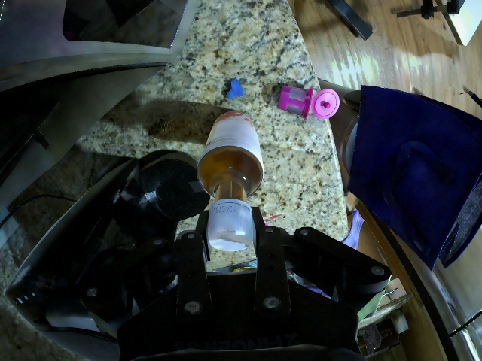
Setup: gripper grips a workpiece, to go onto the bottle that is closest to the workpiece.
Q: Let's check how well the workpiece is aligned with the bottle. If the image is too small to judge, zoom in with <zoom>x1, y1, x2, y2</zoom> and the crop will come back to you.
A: <zoom>200, 160, 300, 260</zoom>
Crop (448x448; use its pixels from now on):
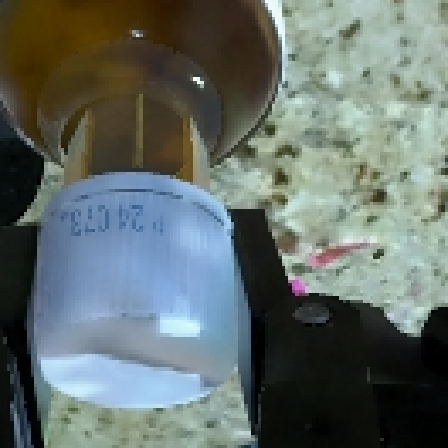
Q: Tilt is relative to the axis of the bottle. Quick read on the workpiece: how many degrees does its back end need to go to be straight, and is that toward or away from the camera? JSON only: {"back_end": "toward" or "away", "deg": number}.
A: {"back_end": "toward", "deg": 15}
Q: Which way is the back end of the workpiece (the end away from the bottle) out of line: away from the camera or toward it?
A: Away from the camera
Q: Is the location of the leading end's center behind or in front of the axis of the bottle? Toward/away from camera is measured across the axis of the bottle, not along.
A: in front
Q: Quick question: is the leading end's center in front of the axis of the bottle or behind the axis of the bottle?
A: in front
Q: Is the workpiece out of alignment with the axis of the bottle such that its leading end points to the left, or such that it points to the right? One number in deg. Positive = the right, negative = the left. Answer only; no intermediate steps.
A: -1
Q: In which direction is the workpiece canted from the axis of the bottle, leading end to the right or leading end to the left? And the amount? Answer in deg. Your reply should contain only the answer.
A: left, 1 degree
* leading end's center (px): (135, 231)
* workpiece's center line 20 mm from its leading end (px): (132, 341)
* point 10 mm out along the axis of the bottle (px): (133, 265)
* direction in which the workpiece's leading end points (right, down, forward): [-0.01, -0.72, 0.69]
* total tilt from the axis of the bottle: 15 degrees
